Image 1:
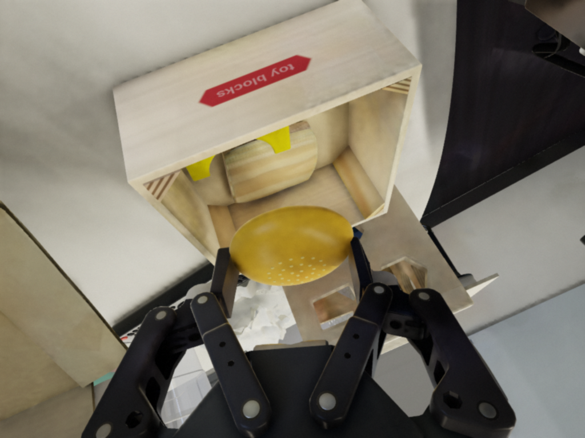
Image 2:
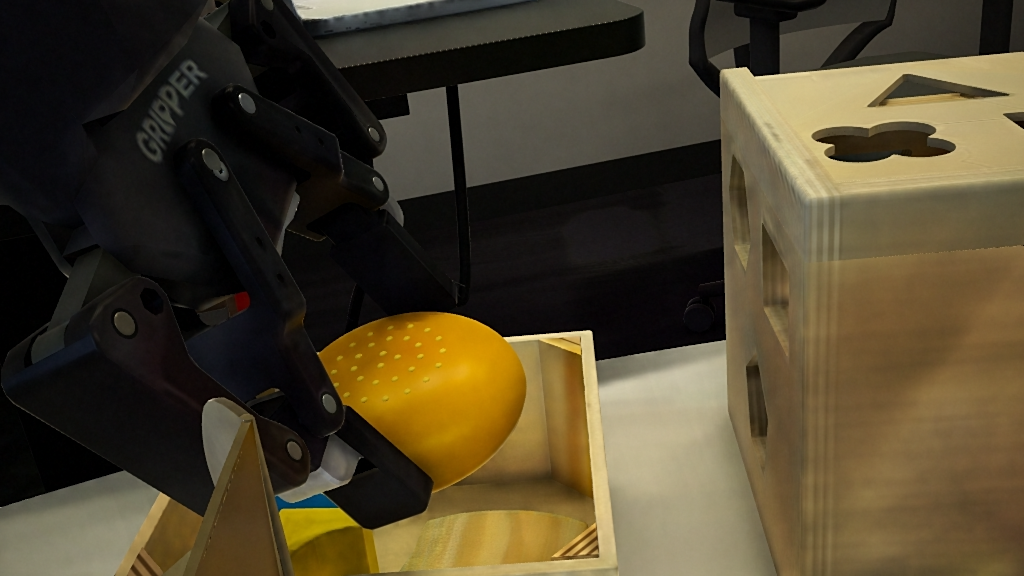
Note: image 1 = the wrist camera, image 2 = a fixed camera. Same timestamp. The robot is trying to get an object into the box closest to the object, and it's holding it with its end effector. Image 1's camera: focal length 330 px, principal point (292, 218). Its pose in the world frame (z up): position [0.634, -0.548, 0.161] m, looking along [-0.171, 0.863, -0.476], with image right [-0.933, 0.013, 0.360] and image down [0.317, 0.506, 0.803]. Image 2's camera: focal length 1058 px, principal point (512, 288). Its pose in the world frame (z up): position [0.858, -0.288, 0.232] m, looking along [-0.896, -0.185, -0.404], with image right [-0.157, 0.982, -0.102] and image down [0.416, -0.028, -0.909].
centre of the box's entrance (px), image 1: (298, 202)
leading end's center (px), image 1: (291, 240)
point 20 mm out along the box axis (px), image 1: (311, 230)
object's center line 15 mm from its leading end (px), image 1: (295, 262)
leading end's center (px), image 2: (407, 415)
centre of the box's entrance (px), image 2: (387, 442)
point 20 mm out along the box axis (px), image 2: (377, 385)
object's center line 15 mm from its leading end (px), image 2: (393, 376)
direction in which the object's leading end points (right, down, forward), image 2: [0.20, 0.80, 0.57]
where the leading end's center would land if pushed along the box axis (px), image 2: (415, 462)
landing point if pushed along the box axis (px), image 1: (281, 217)
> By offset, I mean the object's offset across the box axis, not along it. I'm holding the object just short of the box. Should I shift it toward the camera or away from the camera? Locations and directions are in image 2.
I should shift it away from the camera.
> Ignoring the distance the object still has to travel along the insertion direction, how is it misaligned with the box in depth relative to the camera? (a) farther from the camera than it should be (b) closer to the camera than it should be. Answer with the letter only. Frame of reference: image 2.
b
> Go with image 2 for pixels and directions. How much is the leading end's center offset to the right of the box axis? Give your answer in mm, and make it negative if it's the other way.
7.1
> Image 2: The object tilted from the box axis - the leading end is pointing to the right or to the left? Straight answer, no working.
right
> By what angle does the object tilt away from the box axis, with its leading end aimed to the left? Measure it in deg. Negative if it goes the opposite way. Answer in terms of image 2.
-8
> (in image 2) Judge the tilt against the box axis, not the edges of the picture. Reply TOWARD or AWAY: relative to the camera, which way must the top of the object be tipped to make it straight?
AWAY
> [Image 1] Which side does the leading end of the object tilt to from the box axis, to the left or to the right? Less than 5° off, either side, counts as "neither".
right
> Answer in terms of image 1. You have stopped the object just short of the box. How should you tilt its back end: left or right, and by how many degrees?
Right, 11°
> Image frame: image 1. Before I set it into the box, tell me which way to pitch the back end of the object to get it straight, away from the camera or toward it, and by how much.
Away from the camera by 6°
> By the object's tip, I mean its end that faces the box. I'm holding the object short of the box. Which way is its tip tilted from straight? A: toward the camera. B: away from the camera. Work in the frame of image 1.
B
